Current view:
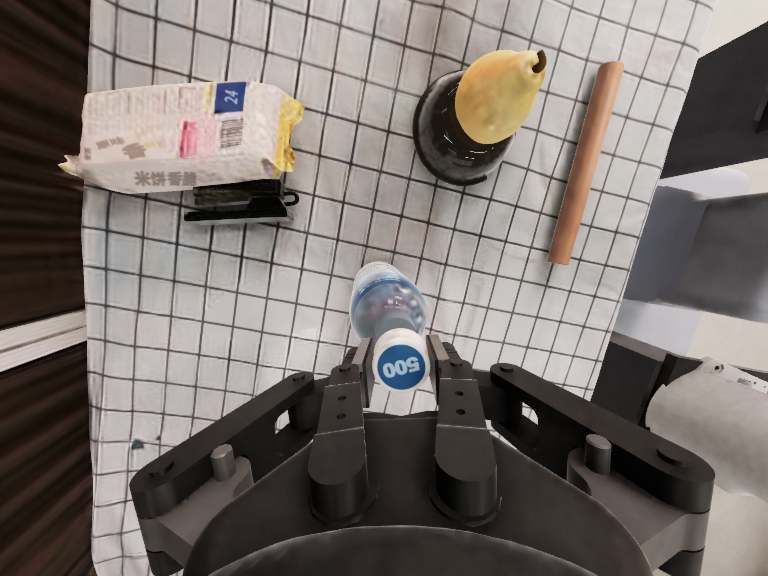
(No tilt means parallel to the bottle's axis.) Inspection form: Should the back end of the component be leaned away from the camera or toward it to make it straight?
The back end should be leaned 4° away from the camera.
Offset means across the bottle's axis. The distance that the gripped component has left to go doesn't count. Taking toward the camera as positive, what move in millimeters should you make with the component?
4.8 mm
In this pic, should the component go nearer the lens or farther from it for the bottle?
Nearer
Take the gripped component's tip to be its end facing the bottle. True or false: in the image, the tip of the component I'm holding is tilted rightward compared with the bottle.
True
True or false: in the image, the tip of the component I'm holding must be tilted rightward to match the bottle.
False
